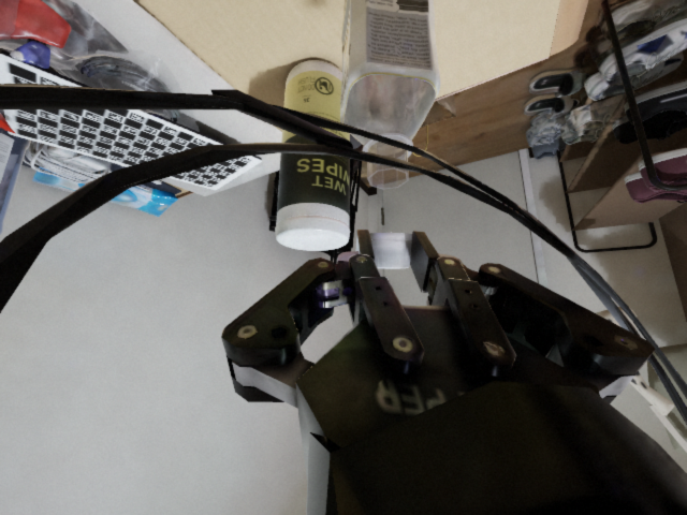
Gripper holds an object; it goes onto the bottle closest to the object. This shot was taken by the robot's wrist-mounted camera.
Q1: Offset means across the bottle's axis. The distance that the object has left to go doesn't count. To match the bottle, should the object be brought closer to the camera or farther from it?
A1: Closer
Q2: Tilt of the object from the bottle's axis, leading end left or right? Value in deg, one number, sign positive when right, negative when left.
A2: 2
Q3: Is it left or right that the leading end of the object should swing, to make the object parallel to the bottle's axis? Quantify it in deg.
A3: Left, 2°
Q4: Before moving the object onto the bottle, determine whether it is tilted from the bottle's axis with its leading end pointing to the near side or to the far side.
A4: Near side
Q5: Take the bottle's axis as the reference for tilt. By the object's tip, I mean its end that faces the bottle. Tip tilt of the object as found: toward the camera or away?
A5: As found, the tip is tilted 14° toward the camera.
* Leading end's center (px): x=387, y=234
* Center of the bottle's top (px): x=388, y=179
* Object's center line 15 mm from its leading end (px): x=386, y=257
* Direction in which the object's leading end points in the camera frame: [0.01, -1.00, -0.01]
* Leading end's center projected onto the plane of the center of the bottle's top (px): x=385, y=189
